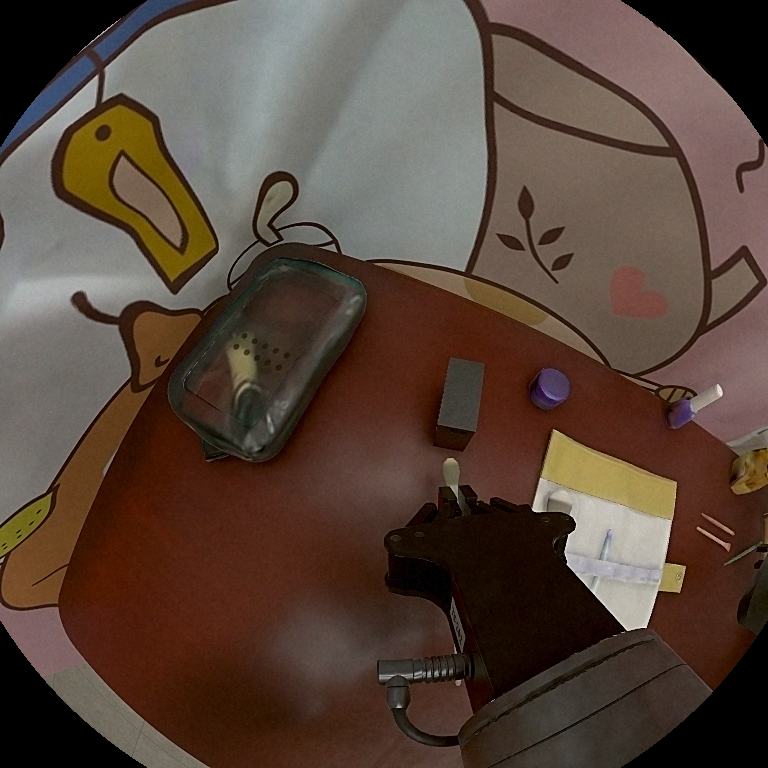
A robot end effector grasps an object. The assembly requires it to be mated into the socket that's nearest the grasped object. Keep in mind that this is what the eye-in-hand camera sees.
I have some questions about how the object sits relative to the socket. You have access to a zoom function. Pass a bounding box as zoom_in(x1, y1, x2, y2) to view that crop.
zoom_in(390, 380, 510, 500)
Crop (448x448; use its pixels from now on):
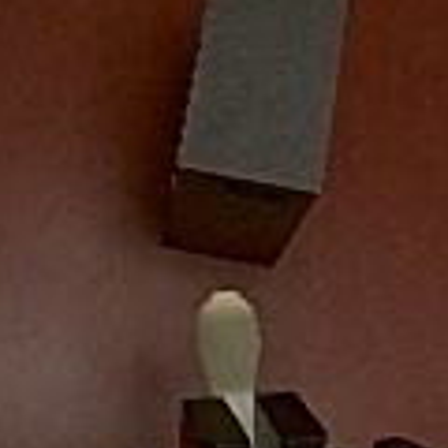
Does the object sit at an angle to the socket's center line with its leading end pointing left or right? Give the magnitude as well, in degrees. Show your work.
Leading end at (224, 293)
20 mm back along its center line: (233, 406)
If it were straight, that would be at (201, 404)
The difference has a component of 31.8 px right
At about 5.81 px/mm, that's 31.8 / 5.81 = 5.5 mm
Its back end leans asin(5.5 / 20) = 16° that way, so its leading end points left
Answer: Left, 16°
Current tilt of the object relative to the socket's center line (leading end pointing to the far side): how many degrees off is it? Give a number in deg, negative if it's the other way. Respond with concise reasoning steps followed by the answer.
If it were straight, the object would be seen about 77° from end-on
It's seen about 81° from end-on
Its back end leans 81 - 77 = 4° to the far side, so its leading end points to the near side
Answer: -4
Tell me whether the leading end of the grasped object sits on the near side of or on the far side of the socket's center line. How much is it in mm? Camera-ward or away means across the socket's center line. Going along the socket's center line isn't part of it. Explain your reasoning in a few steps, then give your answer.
Leading end at (224, 293), socket at (255, 193)
Gap along the axis ≈ 20.3 mm
Pushed straight in, it lands at (245, 185)
Its miss has a component of 6.5 px to the near side
Scale that way ≈ 1.74 px/mm
Offset = 6.5 / 1.74 = 3.7 mm
Answer: Near side, 3.7 mm
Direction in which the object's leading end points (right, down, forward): [-0.03, -0.92, 0.39]
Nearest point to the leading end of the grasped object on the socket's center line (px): (235, 300)
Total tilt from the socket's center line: 16°
